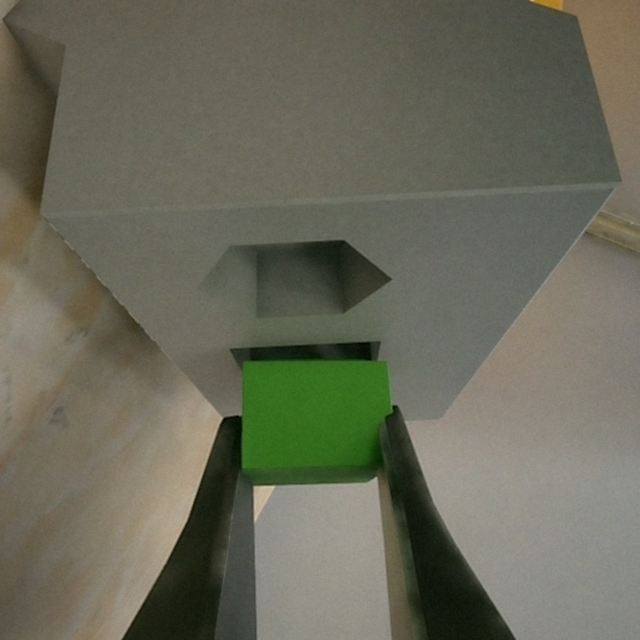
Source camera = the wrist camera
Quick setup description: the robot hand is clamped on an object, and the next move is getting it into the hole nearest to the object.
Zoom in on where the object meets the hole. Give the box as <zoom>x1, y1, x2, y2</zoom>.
<zoom>150, 200, 430, 480</zoom>
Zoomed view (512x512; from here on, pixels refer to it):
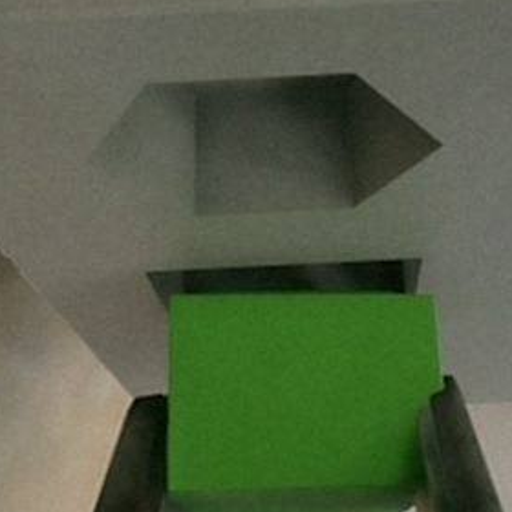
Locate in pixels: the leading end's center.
(290, 320)
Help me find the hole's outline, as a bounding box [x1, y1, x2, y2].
[143, 257, 422, 343]
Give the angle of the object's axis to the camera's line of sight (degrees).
73
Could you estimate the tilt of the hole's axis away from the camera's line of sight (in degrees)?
73
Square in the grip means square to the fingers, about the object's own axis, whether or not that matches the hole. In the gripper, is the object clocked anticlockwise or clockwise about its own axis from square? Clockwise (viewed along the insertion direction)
clockwise
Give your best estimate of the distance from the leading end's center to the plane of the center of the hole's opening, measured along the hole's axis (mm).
2.6
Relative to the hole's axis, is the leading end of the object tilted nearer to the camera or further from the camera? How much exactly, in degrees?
1 degree further
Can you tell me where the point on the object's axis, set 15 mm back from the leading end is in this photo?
(294, 434)
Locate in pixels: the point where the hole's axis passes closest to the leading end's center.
(290, 324)
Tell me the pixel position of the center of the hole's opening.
(290, 305)
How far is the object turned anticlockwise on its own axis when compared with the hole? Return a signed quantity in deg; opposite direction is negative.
-9
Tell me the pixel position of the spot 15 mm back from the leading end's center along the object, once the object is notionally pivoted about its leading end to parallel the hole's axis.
(294, 434)
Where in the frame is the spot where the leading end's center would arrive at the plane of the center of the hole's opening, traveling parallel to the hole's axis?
(289, 301)
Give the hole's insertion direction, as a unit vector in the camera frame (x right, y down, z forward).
[-0.04, -0.93, 0.37]
